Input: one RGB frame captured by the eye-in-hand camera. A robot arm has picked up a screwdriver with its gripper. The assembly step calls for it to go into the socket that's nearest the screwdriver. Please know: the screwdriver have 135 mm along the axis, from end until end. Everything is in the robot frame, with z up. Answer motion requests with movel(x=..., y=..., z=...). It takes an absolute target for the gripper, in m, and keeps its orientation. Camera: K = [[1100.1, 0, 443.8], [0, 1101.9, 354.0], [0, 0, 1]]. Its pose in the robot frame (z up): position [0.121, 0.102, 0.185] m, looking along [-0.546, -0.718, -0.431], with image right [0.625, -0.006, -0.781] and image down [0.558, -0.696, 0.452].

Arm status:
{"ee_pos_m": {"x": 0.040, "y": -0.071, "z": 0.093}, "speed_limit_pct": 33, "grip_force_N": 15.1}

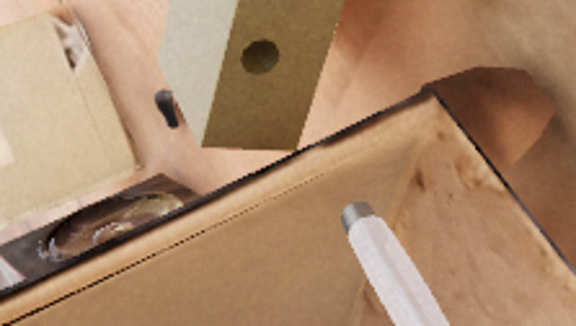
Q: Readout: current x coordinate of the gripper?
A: 0.040
